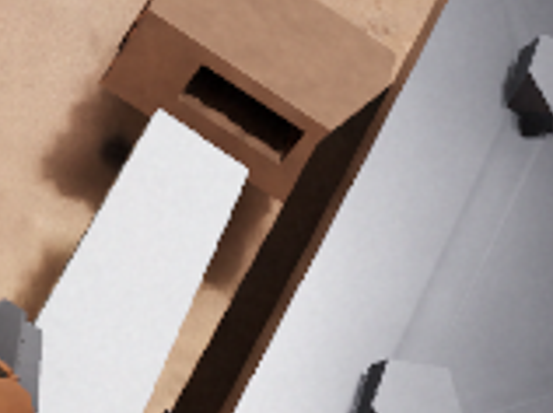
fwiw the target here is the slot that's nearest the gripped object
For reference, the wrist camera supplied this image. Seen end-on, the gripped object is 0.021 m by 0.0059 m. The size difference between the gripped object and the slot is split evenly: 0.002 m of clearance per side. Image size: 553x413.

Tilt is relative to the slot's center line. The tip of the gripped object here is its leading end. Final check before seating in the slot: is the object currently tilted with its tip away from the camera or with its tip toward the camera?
It is tilted with its tip 3° toward the camera.

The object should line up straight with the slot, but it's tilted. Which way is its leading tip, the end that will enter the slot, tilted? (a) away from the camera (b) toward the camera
b

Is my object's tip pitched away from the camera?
No.

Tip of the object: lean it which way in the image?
Left

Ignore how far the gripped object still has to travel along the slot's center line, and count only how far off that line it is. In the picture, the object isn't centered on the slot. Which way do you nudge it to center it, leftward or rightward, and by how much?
Rightward, 5.5 mm

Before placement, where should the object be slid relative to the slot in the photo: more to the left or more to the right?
It should be slid more to the right.

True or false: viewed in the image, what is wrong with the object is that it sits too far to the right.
False
